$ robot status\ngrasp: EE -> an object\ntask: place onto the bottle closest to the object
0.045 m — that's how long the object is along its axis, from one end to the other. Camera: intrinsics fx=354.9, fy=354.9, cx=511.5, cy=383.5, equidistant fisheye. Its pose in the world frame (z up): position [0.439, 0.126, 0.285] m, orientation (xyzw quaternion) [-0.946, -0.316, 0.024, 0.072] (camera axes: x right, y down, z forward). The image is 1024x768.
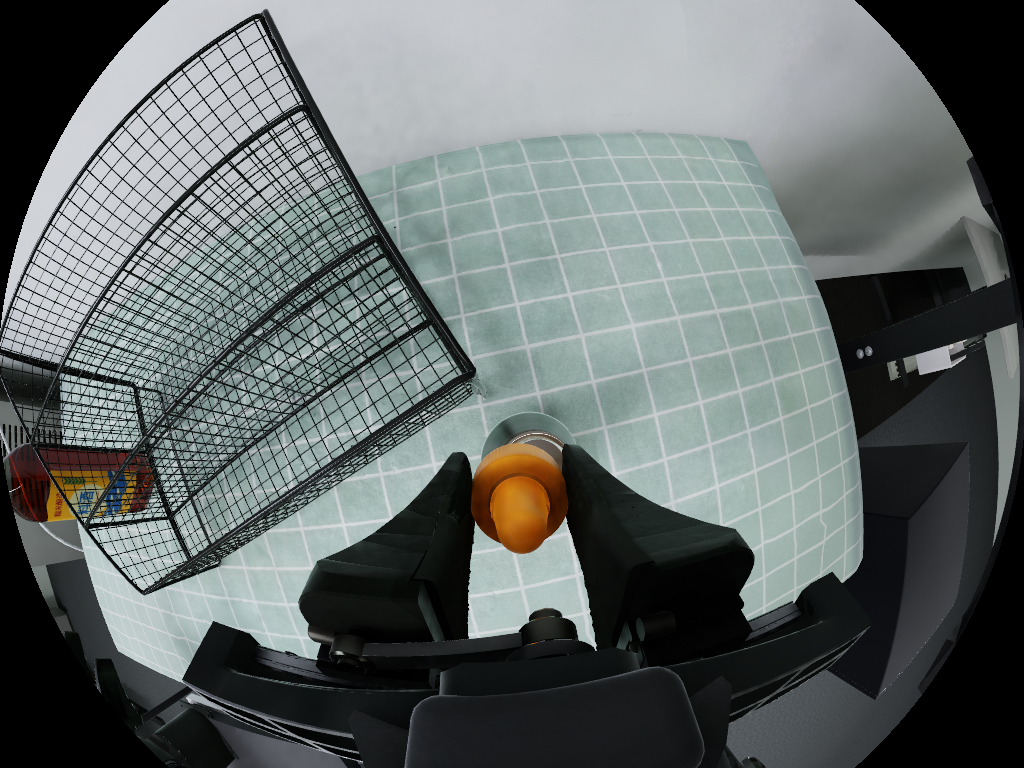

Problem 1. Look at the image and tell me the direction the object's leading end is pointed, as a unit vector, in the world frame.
[-0.08, 0.10, -0.99]

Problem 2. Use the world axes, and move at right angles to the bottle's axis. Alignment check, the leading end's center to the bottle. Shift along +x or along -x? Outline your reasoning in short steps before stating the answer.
Move right ≈ 8.0 mm, along [0.80, 0.60, 0.00]
Move down in the image ≈ -4.2 mm, along [0.60, -0.80, 0.00]
x: 8.0 × 0.8 + -4.2 × 0.6 = 3.9 mm
So: +x

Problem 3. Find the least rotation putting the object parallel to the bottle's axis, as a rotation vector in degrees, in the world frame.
[-6, -5, 0]

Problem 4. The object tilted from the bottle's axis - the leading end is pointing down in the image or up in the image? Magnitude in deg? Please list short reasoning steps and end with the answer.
Leading end at (518, 487)
30 mm back along its center line: (520, 517)
If it were straight, that would be at (520, 502)
The difference has a component of 14.5 px down in the image
At about 3.65 px/mm, that's 14.5 / 3.65 = 4.0 mm
Its rear end leans asin(4.0 / 30) = 8° that way, so its leading end points up in the image
So: 8° up

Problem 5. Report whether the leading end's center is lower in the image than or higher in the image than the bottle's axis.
lower

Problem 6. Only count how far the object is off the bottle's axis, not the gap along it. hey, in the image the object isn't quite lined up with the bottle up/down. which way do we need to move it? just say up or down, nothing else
up

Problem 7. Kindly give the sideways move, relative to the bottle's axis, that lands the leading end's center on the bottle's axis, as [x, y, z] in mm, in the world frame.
[3.9, 8.2, 0.0]

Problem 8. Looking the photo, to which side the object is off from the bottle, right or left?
Left

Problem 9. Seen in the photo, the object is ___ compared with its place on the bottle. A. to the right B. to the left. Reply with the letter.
B
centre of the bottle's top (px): (536, 469)
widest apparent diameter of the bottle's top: 63 px
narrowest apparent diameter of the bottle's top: 60 px
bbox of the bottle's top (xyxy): [505, 438, 567, 499]
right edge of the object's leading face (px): (563, 486)
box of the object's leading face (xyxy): [473, 443, 563, 528]
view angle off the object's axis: 16°
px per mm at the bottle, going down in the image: 2.4

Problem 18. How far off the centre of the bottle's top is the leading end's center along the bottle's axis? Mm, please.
Can't tell exactly when looking along the axis: probably 20 to 36 mm. A side view would settle it.
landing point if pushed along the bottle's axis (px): (517, 479)
